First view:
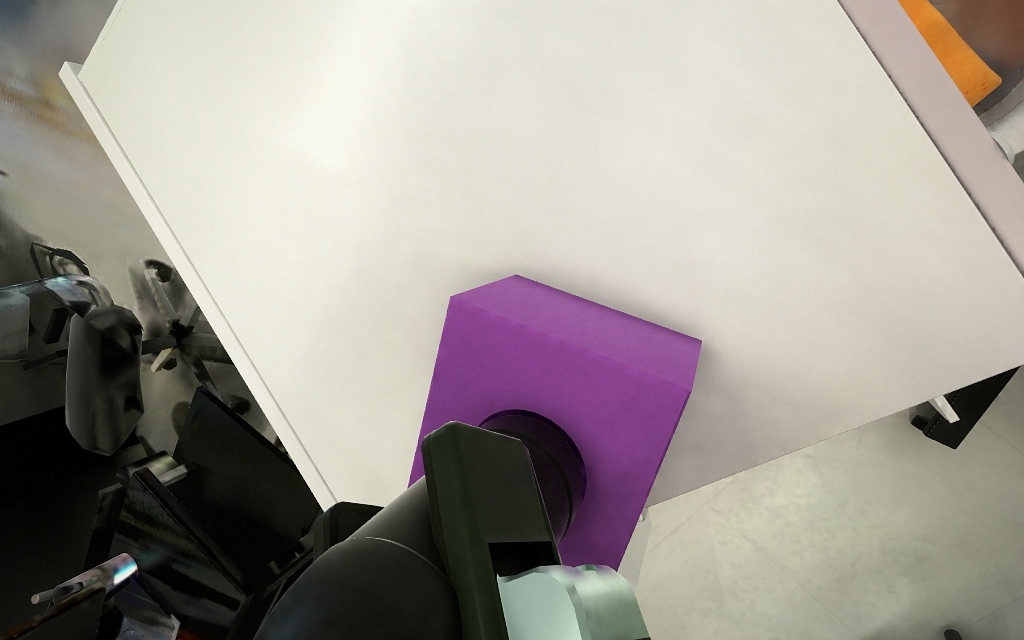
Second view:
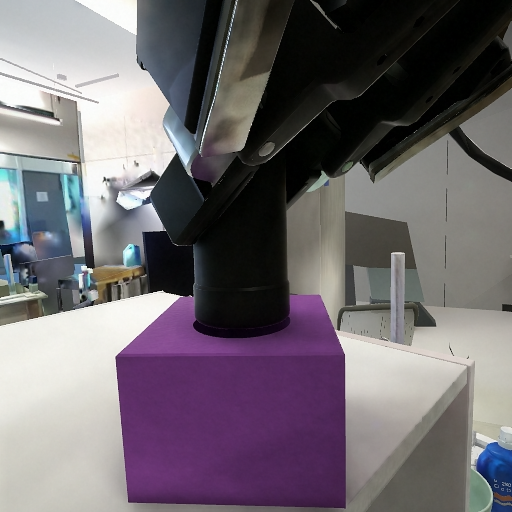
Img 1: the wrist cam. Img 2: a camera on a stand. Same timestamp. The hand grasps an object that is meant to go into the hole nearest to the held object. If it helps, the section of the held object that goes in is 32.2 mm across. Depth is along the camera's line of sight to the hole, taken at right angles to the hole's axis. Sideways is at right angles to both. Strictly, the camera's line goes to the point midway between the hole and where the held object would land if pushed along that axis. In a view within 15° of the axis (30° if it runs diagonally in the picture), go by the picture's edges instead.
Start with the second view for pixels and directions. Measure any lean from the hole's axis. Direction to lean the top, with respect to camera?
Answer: Toward the camera.
